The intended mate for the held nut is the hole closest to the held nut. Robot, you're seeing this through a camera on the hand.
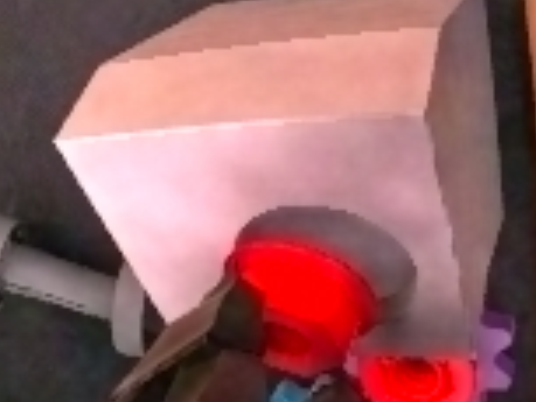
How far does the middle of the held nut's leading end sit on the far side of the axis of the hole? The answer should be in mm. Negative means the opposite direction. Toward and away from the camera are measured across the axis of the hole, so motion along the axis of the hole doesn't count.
6.2

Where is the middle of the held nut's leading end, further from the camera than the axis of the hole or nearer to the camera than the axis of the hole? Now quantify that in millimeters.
further, 6.2 mm

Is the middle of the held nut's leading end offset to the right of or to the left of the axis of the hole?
left

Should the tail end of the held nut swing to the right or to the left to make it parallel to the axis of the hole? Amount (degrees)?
right, 3.9 deg

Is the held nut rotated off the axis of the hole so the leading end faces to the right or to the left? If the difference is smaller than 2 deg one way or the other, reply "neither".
right

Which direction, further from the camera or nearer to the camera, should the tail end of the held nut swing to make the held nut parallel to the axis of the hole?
nearer

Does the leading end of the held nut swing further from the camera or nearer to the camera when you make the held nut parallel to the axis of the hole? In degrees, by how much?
further, 4.6 deg
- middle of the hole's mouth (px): (324, 272)
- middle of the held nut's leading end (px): (301, 290)
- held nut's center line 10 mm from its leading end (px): (286, 329)
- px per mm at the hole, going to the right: 4.9
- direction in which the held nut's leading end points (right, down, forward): [0.32, -0.82, 0.48]
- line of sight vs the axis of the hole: 51.9 deg
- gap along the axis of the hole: 1.7 mm
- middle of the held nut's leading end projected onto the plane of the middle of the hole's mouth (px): (302, 284)
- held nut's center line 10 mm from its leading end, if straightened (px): (290, 328)
